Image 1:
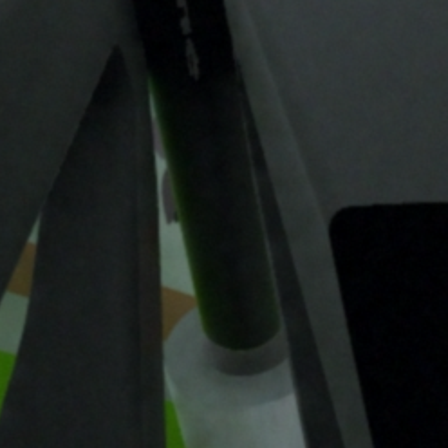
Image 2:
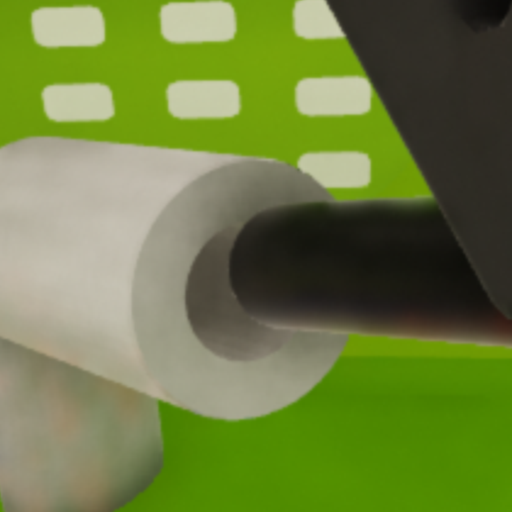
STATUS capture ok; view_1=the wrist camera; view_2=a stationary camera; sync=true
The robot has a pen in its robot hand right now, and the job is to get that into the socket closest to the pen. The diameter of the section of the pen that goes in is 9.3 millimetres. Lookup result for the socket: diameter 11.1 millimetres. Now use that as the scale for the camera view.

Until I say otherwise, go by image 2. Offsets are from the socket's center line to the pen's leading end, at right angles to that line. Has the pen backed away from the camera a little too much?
No

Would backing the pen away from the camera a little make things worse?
No

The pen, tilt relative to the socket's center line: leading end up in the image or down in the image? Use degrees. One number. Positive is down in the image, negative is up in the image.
5

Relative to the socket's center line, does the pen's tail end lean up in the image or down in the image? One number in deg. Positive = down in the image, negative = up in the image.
-5

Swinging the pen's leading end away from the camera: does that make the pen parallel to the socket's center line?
no

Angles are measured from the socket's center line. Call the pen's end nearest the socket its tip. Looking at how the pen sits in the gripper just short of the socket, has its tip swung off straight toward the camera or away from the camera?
Its tip has swung 3° away from the camera.
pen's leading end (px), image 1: (243, 323)
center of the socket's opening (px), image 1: (248, 342)
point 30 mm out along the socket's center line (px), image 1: (201, 119)
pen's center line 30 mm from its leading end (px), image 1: (202, 98)
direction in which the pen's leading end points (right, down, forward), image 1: [0.16, 0.81, 0.56]
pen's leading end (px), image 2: (279, 266)
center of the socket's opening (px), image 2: (248, 291)
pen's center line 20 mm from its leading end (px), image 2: (423, 268)
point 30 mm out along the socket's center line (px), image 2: (474, 346)
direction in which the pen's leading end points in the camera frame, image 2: [-0.29, -0.15, 0.94]
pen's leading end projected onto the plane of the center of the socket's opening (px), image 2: (248, 259)
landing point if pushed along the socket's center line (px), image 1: (250, 356)
